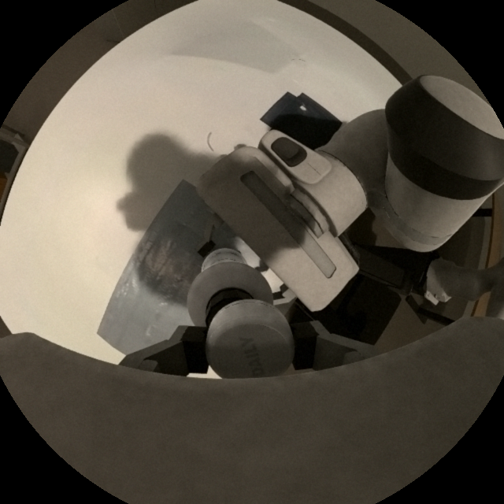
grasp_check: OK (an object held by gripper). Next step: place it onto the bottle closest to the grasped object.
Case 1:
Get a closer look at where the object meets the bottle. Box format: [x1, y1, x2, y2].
[180, 250, 320, 390]
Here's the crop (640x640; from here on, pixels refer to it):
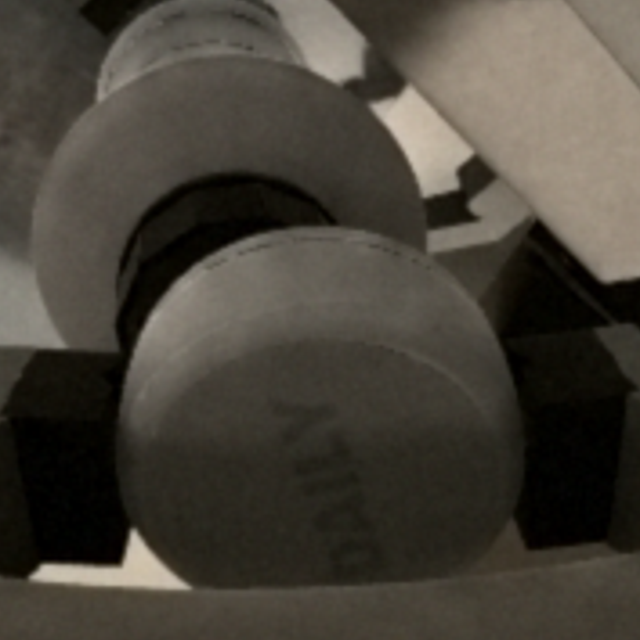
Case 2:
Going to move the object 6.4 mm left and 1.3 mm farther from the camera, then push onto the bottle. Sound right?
Not yet. Swing the object's tail end 7° right, pivoting on its leading end. Then make that move, and guide it straight on.
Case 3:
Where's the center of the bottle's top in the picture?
[247, 338]
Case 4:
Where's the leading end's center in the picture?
[317, 394]
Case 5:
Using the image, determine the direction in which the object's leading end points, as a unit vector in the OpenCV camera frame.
[-0.04, -0.09, 1.00]
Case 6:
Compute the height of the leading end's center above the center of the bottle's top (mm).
20.3
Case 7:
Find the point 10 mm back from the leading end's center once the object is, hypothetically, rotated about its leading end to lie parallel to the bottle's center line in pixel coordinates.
[332, 442]
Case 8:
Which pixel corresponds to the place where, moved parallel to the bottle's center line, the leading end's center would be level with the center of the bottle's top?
[293, 318]
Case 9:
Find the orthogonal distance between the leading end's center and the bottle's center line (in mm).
6.5
